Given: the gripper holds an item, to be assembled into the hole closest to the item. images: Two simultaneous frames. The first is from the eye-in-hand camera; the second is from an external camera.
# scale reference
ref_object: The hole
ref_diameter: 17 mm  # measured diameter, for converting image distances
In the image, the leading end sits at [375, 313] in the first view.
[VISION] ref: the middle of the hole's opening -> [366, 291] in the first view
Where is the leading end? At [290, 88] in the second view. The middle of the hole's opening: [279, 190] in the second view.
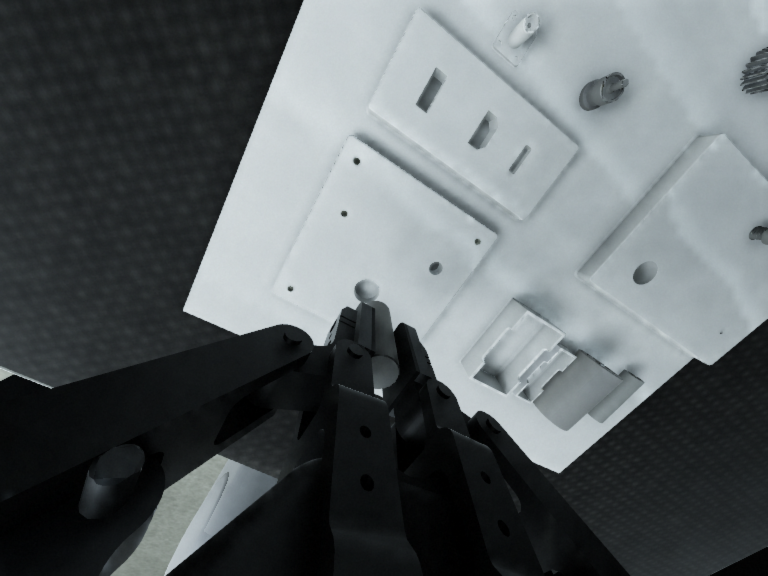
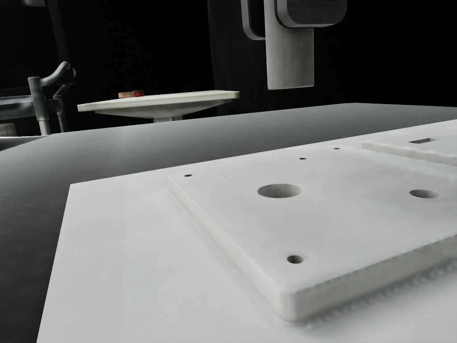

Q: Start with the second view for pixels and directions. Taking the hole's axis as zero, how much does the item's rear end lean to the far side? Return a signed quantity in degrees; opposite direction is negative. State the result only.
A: +0.4
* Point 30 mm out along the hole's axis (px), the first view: [366, 310]
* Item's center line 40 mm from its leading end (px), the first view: [377, 357]
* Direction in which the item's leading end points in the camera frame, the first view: [-0.06, -0.36, 0.93]
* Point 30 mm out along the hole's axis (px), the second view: [276, 111]
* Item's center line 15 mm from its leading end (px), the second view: [289, 42]
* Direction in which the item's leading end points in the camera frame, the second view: [0.08, 0.97, 0.25]
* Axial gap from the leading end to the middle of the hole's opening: 37.9 mm
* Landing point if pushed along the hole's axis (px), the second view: [293, 190]
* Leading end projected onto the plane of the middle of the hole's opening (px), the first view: [373, 288]
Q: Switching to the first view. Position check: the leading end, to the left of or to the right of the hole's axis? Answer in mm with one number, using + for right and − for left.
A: +4.7
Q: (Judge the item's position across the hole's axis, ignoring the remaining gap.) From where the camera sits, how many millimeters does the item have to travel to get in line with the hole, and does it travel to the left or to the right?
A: 4.7 mm, to the left
